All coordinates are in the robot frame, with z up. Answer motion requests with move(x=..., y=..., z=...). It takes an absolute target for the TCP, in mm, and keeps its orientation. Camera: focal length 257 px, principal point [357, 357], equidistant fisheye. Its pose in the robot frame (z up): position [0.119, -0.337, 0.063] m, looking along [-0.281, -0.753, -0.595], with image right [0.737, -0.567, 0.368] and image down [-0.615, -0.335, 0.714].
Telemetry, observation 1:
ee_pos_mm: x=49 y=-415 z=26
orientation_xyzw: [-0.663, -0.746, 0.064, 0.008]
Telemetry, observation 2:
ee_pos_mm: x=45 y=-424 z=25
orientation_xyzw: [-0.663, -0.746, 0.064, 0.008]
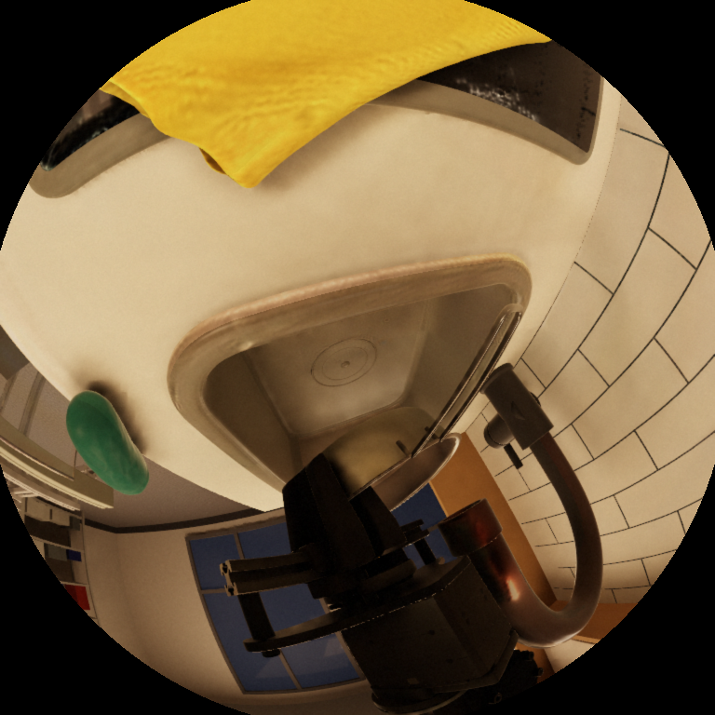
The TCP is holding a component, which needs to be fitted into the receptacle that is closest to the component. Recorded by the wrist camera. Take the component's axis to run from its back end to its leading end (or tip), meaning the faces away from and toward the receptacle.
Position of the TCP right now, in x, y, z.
x=45 y=-424 z=25

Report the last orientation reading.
[-0.663, -0.746, 0.064, 0.008]

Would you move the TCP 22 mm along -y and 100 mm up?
move(x=45, y=-446, z=125)
